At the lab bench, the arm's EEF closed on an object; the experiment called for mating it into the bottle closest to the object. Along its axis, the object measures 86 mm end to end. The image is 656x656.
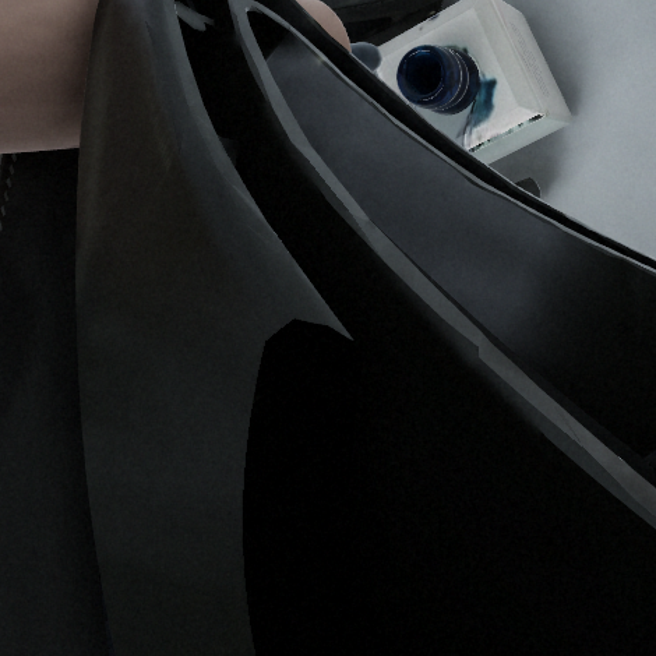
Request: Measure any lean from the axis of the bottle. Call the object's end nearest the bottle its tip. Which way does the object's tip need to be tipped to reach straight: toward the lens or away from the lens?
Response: Toward the lens, by 9°.
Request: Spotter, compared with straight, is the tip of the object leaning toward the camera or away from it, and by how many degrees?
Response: Away from the camera, 9°
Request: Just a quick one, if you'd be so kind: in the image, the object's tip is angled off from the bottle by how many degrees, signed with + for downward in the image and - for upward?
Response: -6°
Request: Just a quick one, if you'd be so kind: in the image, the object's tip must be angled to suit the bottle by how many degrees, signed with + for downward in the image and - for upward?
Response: +6°
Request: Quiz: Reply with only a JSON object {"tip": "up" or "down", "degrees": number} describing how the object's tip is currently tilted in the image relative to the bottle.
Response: {"tip": "up", "degrees": 6}
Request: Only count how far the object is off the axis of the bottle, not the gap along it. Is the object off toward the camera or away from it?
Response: toward
